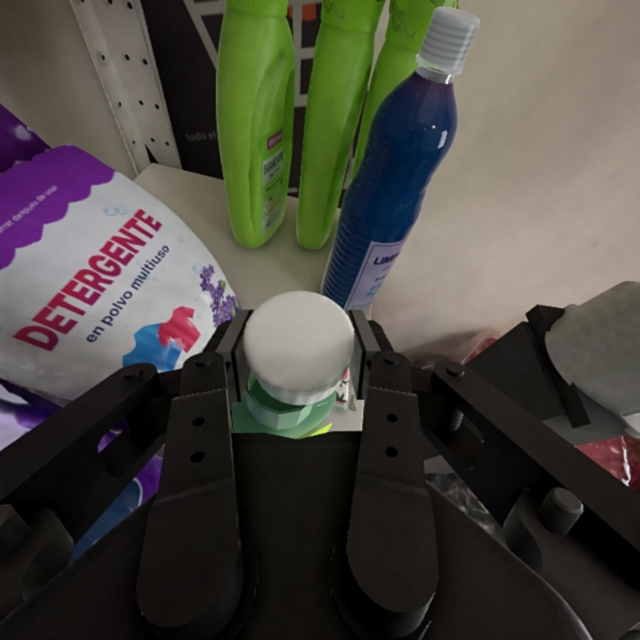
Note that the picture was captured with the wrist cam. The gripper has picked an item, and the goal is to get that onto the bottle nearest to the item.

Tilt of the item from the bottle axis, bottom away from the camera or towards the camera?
away

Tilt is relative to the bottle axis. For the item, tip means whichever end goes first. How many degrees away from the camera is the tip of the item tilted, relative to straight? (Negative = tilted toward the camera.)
11°

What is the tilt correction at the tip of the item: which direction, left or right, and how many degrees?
Left, 4°

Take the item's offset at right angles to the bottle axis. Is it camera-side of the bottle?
No.

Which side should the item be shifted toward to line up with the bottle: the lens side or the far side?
the lens side

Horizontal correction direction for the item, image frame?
left

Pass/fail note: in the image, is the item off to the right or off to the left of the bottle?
Off to the right

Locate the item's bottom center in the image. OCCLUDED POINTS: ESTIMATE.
(300, 360)

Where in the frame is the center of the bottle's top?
(283, 374)

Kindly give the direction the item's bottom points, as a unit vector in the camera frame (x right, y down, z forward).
[-0.06, 0.40, 0.92]

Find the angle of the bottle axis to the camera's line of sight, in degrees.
23°

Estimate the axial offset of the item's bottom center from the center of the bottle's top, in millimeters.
6.2 mm

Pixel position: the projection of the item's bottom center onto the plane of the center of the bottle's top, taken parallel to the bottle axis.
(299, 366)

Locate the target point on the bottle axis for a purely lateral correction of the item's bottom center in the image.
(284, 369)

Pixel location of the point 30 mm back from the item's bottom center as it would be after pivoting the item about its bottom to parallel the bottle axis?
(307, 327)
